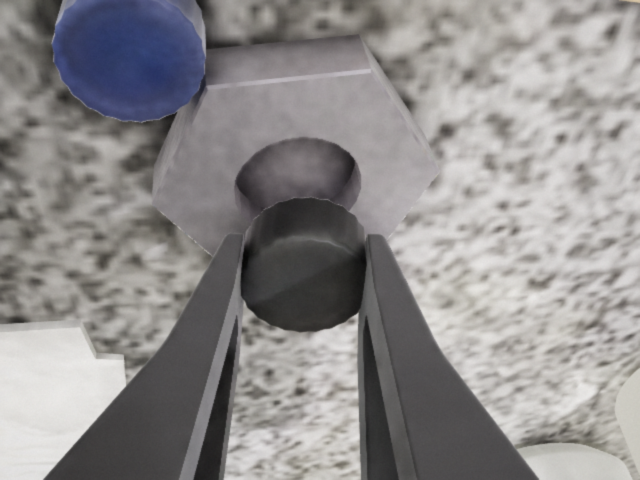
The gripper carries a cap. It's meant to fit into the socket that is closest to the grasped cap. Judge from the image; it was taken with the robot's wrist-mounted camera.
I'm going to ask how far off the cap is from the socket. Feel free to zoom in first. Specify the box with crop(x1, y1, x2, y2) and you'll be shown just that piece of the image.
crop(170, 90, 410, 330)
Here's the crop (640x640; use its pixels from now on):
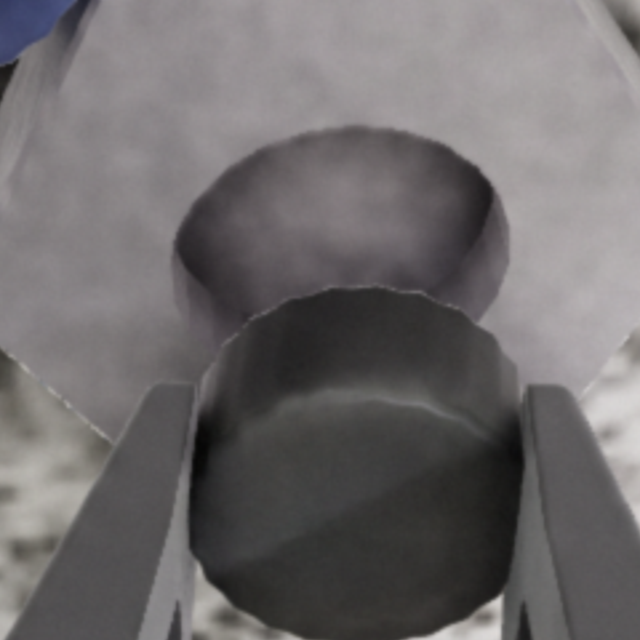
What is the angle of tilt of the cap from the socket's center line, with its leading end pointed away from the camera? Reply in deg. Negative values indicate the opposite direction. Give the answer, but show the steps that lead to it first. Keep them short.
If it were straight, the cap would be seen about 45° from end-on
It's seen about 39° from end-on
Its rear end leans 45 - 39 = 6° nearer to the camera, so its leading end points further from the camera
Final answer: 6
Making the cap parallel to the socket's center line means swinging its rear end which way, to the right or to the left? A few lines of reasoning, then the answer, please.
Leading end at x=362, y=413
10 mm back along its center line: x=360, y=501
If it were straight, that would be at x=378, y=510
The difference has a component of 16.7 px to the left
At about 13.95 px/mm, that's 16.7 / 13.95 = 1.2 mm
Its rear end leans asin(1.2 / 10) = 7° that way, so its leading end points to the right
Final answer: right
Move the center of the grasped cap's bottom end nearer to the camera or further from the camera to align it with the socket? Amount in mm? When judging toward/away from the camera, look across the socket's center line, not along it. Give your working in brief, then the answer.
Leading end at x=362, y=413, socket at x=341, y=265
Gap along the axis ≈ 11.9 mm
Pushed straight in, it lands at x=344, y=310
Its miss has a component of 44.8 px further from the camera
Scale that way ≈ 9.51 px/mm
Offset = 44.8 / 9.51 = 4.7 mm
Final answer: 4.7 mm nearer
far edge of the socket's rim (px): x=362, y=387
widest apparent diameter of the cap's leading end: 331 px
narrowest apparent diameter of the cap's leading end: 254 px
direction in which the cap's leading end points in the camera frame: [0.00, -0.62, 0.78]
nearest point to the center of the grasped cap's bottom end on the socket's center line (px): x=359, y=368
